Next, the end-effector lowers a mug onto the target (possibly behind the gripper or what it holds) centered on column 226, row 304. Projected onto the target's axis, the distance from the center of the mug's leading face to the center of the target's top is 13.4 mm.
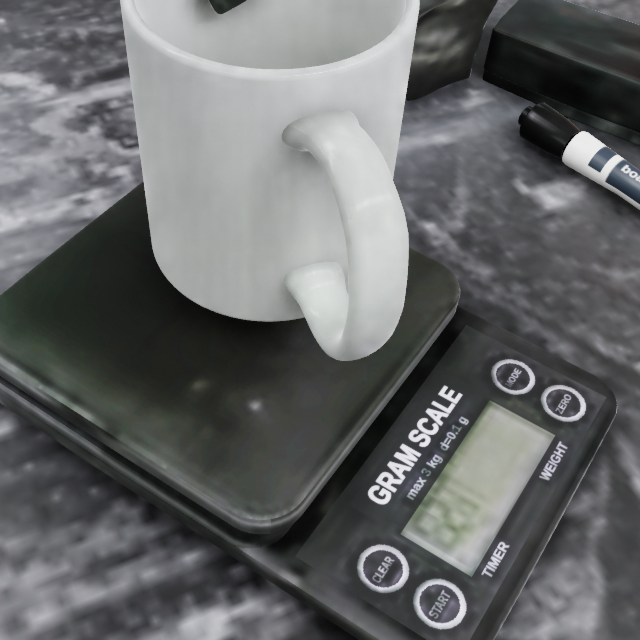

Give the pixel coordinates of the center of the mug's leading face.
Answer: (267, 237)
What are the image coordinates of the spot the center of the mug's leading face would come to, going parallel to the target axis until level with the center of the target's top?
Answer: (266, 263)
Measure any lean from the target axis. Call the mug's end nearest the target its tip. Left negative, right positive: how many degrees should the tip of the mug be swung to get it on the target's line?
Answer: -1.6°
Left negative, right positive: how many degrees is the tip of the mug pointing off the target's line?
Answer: 1.6°
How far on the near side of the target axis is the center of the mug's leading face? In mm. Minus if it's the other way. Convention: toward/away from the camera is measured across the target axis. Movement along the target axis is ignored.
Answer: -19.8
